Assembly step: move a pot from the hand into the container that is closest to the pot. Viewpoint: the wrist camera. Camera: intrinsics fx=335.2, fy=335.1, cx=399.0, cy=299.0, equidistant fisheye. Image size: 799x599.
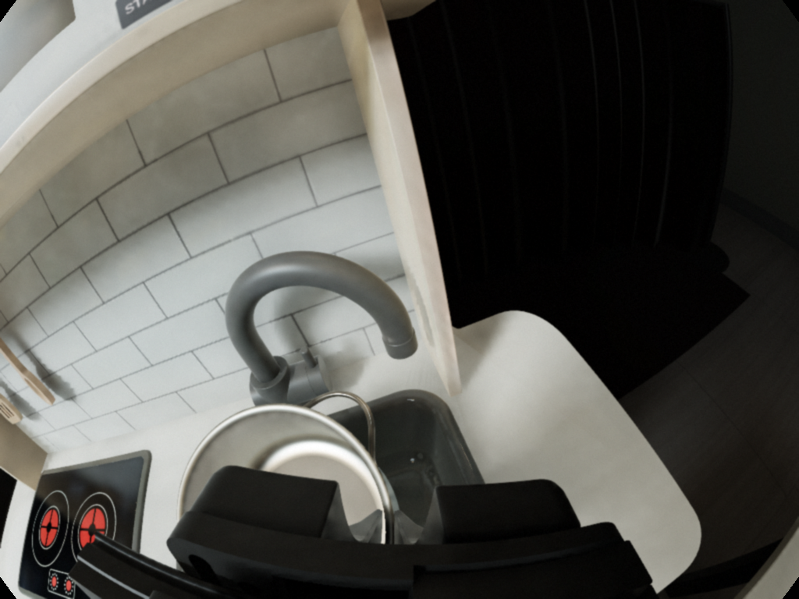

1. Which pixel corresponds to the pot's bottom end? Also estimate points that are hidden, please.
(311, 521)
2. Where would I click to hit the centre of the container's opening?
(304, 529)
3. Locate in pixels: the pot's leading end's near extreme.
(388, 554)
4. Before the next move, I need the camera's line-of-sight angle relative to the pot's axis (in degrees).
25 deg
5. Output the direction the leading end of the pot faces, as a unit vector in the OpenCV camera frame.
[0.18, 0.58, 0.79]
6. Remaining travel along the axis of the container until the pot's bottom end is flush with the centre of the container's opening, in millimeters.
21 mm
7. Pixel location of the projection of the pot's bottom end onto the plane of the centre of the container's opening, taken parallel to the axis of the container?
(325, 529)
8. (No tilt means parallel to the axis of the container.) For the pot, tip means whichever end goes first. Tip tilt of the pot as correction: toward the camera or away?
As correction, the tip should be tilted 8° toward the camera.
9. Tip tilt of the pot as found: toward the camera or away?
As found, the tip is tilted 8° away from the camera.
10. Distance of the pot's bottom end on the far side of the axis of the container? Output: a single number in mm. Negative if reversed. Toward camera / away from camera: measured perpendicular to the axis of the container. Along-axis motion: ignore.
-14
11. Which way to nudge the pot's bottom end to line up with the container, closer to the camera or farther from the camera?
Farther
